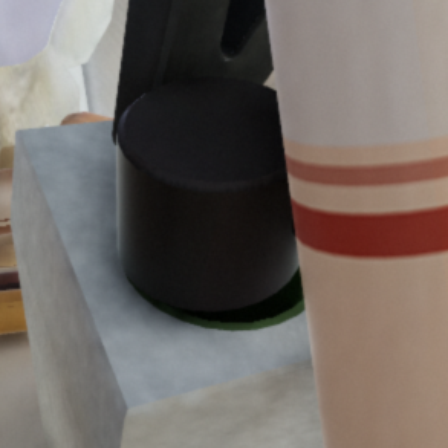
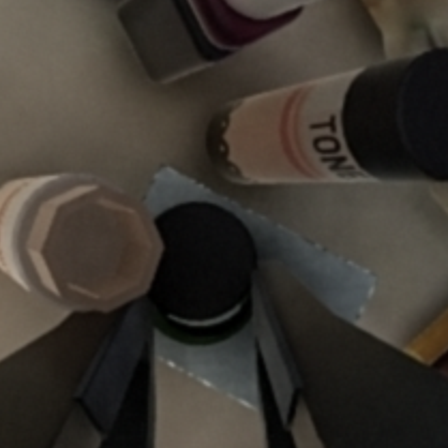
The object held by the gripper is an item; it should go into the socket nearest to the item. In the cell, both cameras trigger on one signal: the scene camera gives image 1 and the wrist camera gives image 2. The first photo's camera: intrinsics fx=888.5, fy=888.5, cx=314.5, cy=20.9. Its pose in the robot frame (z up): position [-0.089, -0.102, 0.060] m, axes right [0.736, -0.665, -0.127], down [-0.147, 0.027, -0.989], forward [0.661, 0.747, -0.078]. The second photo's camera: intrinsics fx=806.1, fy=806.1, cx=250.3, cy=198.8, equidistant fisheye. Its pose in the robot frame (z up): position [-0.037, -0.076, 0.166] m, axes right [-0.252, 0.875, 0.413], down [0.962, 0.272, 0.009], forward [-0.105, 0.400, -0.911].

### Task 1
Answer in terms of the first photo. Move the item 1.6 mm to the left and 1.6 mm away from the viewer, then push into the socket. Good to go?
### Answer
No. That move goes the wrong way. Tilt the item's rear end 5° to the right and 3° away from the viewer, pivoting on its leading end. Shift the item 1.6 mm to the right and 1.6 mm away from the viewer. Then guide it straight in.
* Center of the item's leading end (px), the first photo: (210, 247)
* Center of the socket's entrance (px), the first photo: (224, 253)
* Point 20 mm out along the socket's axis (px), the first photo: (253, 99)
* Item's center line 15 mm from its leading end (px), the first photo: (217, 132)
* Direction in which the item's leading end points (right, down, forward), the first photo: [-0.10, 0.88, 0.46]
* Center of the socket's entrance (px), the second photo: (198, 284)
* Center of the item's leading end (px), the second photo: (200, 271)
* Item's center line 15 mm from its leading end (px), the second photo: (196, 261)
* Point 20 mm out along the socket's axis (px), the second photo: (186, 282)
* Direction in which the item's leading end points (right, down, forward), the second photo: [-0.02, 0.21, 0.98]
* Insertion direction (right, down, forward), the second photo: [0.03, 0.12, 0.99]
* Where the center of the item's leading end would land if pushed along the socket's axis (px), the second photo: (201, 272)
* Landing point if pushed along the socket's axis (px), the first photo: (208, 260)
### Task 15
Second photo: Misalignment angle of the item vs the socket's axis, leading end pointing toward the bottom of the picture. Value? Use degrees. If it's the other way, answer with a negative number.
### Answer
+5
